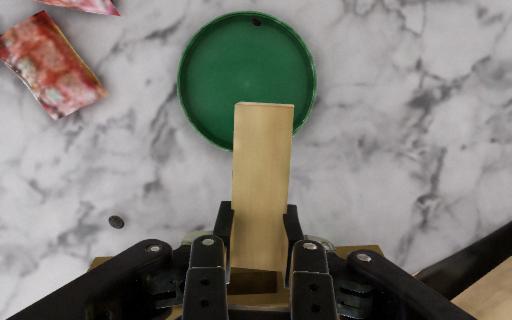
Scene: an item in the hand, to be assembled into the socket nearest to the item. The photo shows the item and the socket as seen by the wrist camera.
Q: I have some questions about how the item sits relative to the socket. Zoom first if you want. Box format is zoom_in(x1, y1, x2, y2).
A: zoom_in(120, 20, 420, 320)
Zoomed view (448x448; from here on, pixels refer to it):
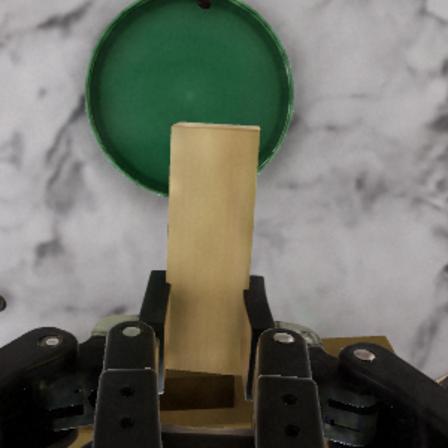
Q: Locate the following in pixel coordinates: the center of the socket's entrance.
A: [195, 392]
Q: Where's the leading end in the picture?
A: [204, 361]
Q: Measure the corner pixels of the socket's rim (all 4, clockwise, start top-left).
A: [156, 378], [233, 374], [237, 407], [153, 411]
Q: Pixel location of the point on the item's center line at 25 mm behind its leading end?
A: [208, 288]
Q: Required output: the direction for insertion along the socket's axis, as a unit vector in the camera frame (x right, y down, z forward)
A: [0.03, 0.93, 0.38]
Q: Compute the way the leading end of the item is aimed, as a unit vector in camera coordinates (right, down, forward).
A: [-0.05, 0.97, 0.22]
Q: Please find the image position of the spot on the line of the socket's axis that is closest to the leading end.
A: [194, 367]
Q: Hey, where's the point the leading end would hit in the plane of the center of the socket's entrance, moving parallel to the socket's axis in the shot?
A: [205, 386]
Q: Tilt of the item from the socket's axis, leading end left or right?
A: Left
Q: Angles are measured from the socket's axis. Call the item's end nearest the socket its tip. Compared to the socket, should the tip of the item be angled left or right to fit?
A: Right.
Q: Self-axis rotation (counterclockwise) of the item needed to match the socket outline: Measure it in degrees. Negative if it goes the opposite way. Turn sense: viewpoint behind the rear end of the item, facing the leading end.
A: 8
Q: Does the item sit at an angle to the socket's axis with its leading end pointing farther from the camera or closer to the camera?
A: Closer
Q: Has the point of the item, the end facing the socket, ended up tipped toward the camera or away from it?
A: Toward the camera
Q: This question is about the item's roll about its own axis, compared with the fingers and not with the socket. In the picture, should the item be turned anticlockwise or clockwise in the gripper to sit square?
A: anticlockwise
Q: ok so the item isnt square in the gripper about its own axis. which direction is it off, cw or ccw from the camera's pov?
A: cw
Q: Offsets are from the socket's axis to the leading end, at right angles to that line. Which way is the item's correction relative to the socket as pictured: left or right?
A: Left
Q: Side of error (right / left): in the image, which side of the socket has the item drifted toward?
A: Right
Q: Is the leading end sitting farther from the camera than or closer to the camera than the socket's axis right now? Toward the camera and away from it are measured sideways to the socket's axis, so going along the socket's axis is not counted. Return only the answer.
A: Farther
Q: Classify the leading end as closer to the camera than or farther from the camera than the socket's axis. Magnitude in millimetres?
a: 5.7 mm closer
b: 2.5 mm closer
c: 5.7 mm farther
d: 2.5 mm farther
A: d
